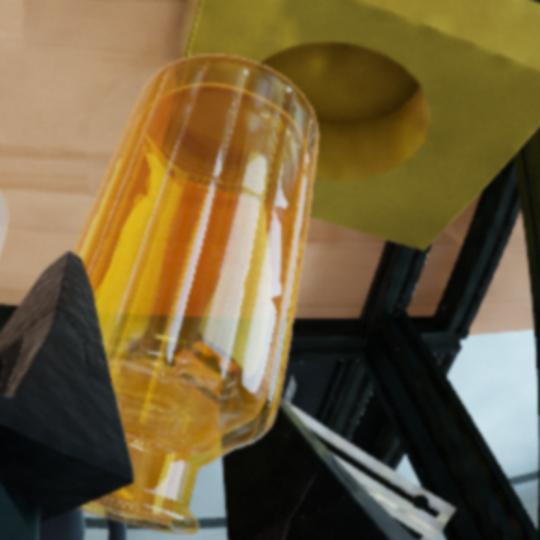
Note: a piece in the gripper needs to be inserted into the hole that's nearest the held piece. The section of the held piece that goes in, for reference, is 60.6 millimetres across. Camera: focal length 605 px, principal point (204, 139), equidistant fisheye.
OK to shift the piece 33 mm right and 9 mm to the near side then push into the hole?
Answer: Yes. It's already straight, so go ahead.
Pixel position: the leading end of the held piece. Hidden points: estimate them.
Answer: (228, 120)
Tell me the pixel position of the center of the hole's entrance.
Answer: (332, 118)
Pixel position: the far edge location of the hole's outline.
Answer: (316, 178)
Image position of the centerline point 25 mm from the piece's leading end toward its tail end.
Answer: (212, 179)
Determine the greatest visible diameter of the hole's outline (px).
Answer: 193 px
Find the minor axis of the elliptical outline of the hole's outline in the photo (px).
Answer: 137 px
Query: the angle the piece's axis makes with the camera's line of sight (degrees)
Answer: 47°
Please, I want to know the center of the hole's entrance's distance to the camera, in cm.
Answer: 19.2 cm
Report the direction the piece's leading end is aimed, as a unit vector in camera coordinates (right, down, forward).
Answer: [0.22, -0.73, 0.65]
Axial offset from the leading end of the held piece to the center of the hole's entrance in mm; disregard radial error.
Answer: 1 mm
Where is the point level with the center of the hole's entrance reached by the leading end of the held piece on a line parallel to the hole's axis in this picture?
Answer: (228, 119)
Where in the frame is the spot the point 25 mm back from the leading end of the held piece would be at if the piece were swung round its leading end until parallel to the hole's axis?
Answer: (212, 180)
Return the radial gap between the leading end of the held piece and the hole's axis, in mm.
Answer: 34 mm
